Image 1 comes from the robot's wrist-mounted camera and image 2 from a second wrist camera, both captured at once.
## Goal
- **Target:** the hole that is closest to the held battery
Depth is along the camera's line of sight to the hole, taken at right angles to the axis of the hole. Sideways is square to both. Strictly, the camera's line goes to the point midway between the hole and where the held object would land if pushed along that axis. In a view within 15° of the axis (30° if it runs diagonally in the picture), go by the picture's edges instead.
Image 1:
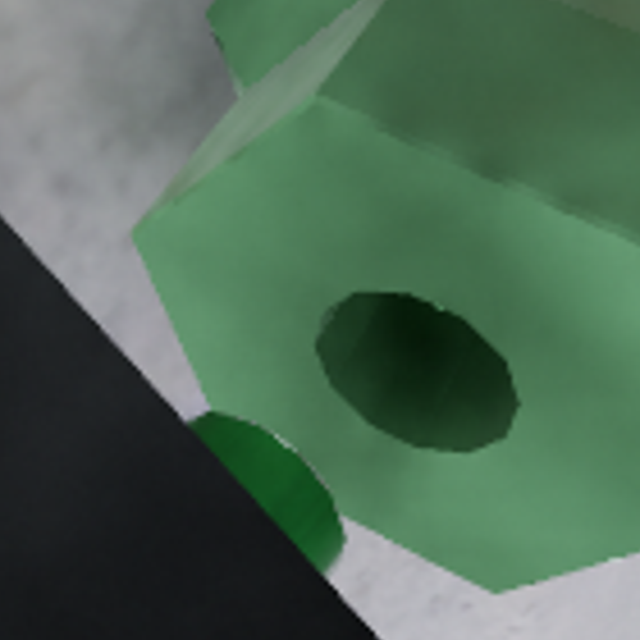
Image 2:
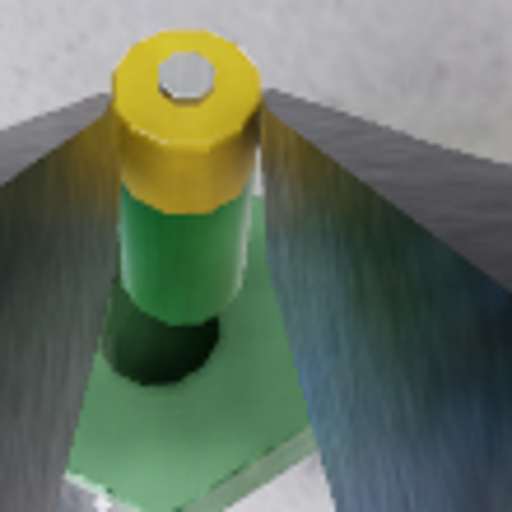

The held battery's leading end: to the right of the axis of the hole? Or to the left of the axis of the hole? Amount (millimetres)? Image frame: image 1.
Left, 6 mm
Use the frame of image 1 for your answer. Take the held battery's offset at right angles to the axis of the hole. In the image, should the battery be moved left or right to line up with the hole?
Right
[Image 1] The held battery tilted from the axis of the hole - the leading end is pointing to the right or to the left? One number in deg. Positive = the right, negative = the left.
10
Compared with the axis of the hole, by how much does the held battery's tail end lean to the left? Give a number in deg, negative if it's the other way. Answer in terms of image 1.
10
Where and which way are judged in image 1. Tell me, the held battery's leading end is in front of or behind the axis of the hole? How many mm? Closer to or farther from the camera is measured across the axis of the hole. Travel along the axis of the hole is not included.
In front, 1 mm
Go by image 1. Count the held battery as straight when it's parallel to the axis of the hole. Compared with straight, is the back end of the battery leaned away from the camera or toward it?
Away from the camera
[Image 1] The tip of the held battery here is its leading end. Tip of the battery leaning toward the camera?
Yes
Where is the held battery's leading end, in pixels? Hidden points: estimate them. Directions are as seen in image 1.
(269, 482)
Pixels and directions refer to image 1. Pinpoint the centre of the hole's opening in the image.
(413, 374)
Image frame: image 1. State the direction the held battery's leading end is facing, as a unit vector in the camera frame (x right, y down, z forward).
[0.60, -0.53, 0.60]
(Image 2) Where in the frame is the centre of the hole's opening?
(157, 324)
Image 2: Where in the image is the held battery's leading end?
(182, 274)
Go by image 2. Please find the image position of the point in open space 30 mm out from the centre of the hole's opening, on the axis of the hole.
(127, 259)
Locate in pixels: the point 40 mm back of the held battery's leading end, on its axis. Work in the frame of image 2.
(186, 107)
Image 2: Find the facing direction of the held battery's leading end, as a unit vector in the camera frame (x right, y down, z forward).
[-0.05, 0.45, 0.89]
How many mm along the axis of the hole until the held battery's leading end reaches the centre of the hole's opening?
18 mm
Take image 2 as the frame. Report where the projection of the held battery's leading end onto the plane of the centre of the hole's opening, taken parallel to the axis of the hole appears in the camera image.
(195, 312)
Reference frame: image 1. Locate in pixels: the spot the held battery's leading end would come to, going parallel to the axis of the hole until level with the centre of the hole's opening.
(358, 334)
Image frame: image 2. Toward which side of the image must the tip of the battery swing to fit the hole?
Right
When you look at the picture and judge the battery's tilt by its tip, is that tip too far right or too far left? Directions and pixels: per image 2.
The tip is too far left.
